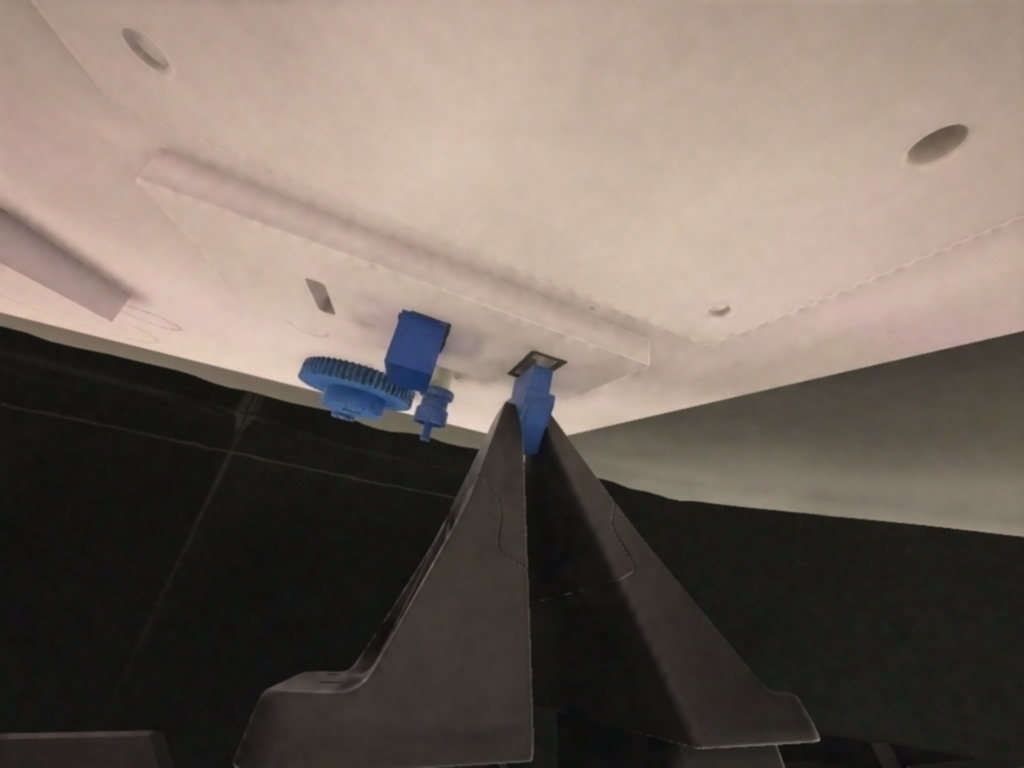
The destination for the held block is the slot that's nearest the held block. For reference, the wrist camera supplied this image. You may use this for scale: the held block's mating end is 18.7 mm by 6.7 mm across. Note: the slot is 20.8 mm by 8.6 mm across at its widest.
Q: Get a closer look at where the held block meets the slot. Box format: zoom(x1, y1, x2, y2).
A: zoom(470, 340, 580, 450)
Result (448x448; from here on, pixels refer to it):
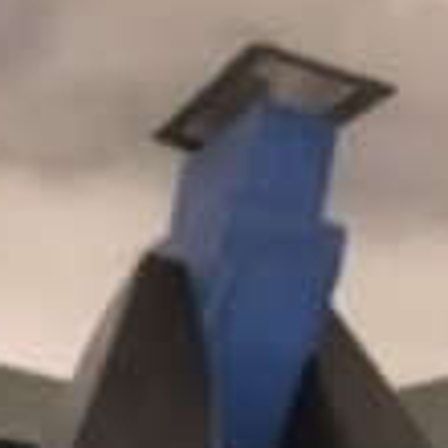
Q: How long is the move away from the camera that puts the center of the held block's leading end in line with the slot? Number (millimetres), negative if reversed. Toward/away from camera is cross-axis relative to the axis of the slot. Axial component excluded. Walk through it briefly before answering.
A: Leading end at (255, 143), slot at (262, 116)
Gap along the axis ≈ 0.7 mm
Pushed straight in, it lands at (256, 136)
Its miss has a component of 19.9 px further from the camera
Scale that way ≈ 4.7 px/mm
Offset = 19.9 / 4.7 = 4.2 mm
Final answer: -4.2
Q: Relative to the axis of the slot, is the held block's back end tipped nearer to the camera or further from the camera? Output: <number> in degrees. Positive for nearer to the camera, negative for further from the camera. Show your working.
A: Leading end at (255, 143)
10 mm back along its center line: (234, 255)
If it were straight, that would be at (235, 255)
The difference has a component of 0.2 px further from the camera
At about 3.56 px/mm, that's 0.2 / 3.56 = 0.1 mm
Its back end leans asin(0.1 / 10) = 1° that way, so its leading end points nearer to the camera
Final answer: -1
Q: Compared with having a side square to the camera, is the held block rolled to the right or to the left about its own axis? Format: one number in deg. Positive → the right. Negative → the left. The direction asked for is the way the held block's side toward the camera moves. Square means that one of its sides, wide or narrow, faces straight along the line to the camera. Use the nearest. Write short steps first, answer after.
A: Across its leading end, its midline runs from (219, 132) to (289, 155)
Square to the camera, that would run from (216, 137) to (293, 150)
So it's rolled about 20° to the right
Final answer: 20
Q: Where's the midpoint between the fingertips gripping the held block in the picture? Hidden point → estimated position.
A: (229, 298)
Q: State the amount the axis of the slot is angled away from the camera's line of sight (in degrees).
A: 67
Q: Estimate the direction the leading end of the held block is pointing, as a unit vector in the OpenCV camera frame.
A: [0.19, -0.92, 0.33]
